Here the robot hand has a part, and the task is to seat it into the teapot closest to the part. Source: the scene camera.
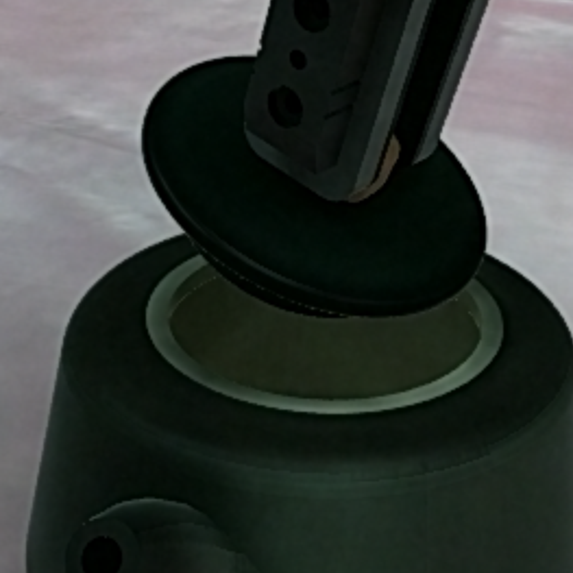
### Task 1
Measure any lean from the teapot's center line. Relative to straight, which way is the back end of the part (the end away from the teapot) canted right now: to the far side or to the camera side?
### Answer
Camera side

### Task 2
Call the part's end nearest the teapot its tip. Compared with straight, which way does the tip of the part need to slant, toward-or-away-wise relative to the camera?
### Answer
Toward the camera

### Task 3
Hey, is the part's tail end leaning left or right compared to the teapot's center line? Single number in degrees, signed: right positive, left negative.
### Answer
19

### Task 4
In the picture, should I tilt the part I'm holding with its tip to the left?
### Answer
No

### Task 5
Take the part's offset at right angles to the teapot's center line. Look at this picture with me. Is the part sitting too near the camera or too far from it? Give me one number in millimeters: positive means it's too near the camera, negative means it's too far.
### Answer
-9 mm

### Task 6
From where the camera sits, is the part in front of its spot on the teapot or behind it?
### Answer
behind

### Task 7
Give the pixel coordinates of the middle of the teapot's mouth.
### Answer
(327,311)

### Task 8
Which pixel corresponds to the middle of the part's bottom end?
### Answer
(295,226)

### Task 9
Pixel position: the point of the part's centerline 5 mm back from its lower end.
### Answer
(306,205)

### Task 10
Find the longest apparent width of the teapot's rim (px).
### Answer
315

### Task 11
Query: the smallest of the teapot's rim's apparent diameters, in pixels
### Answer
158

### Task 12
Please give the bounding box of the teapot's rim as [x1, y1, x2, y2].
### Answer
[168, 240, 483, 398]

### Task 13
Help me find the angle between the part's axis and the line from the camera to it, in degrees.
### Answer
52

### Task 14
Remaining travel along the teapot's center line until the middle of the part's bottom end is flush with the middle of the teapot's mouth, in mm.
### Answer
11 mm

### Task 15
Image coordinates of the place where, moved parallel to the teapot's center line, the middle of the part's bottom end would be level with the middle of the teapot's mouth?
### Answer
(292,285)

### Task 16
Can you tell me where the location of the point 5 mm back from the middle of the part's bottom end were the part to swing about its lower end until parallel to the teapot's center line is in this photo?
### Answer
(297,199)
